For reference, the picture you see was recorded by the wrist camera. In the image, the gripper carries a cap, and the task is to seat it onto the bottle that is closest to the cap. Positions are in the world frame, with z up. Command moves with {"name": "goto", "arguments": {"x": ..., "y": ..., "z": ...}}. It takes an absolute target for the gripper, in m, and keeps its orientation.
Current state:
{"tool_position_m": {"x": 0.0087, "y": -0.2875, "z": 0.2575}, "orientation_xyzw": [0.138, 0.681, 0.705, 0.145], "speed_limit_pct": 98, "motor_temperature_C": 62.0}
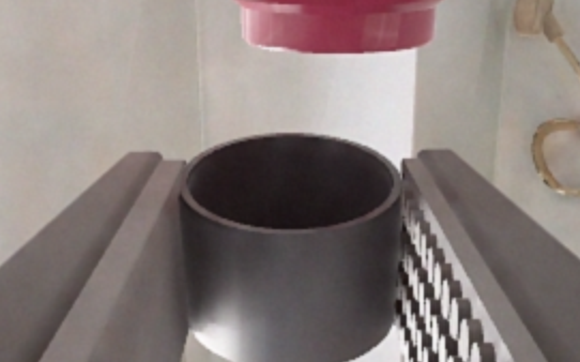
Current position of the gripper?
{"x": 0.0087, "y": -0.2875, "z": 0.2575}
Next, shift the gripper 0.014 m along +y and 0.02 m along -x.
{"name": "goto", "arguments": {"x": -0.0113, "y": -0.2735, "z": 0.2575}}
